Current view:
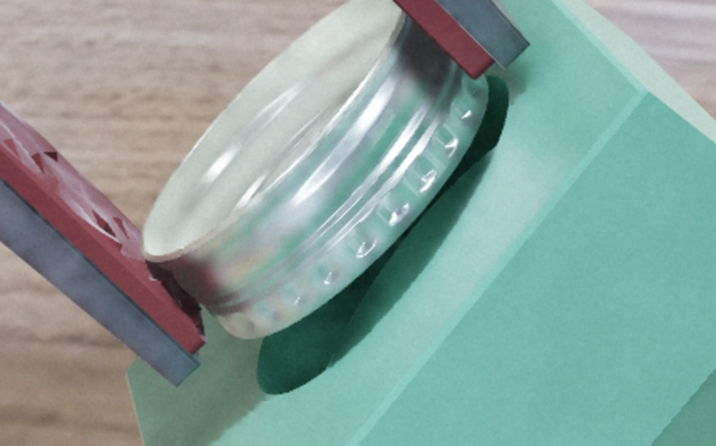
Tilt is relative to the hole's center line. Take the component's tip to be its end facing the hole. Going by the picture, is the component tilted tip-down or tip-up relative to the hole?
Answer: tip-down
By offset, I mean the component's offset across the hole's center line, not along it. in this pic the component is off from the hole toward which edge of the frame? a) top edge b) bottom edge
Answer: a
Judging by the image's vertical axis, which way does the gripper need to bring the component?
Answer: Down
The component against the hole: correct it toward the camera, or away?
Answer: toward the camera
